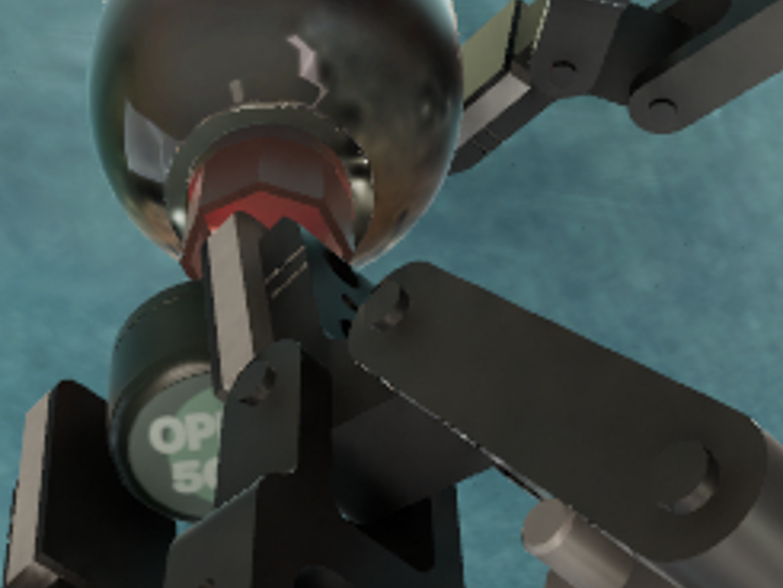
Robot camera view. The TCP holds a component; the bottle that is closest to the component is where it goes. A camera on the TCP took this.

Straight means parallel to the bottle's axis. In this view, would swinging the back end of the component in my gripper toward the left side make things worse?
No
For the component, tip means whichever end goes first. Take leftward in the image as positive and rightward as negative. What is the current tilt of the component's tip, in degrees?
6°
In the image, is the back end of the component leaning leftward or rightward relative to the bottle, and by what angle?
Rightward, 6°
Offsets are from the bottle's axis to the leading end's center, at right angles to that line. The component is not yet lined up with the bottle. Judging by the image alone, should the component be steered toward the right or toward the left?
Toward the right
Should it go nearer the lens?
Yes
